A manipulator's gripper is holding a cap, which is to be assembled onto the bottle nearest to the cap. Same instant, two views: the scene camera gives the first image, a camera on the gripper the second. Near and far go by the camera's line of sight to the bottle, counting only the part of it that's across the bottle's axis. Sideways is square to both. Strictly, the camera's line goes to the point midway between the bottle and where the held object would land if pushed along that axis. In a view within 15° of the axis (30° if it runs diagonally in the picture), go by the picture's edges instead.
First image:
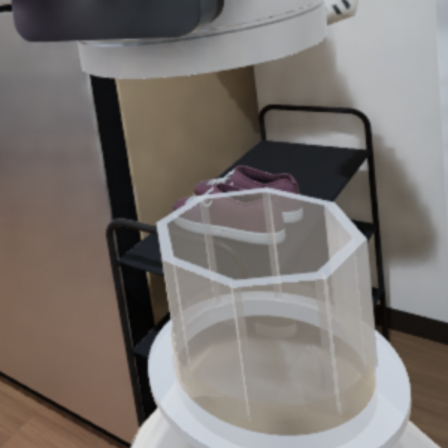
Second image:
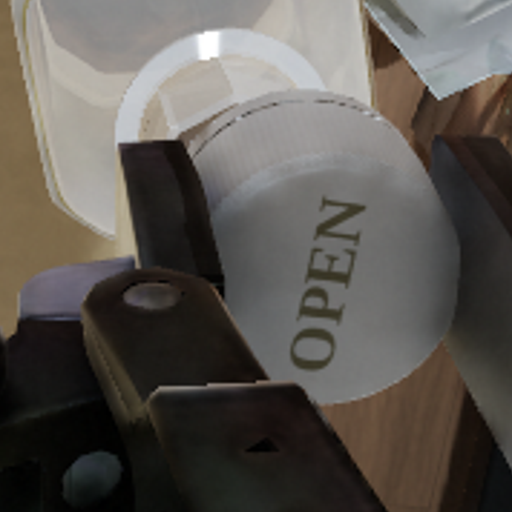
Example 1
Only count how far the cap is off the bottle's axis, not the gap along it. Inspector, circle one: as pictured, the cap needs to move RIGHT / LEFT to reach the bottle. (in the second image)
Left

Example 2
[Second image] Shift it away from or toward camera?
Away

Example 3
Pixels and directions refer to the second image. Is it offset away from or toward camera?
Toward

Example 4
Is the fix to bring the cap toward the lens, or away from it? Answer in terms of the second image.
Away from the lens, 3.6 mm.
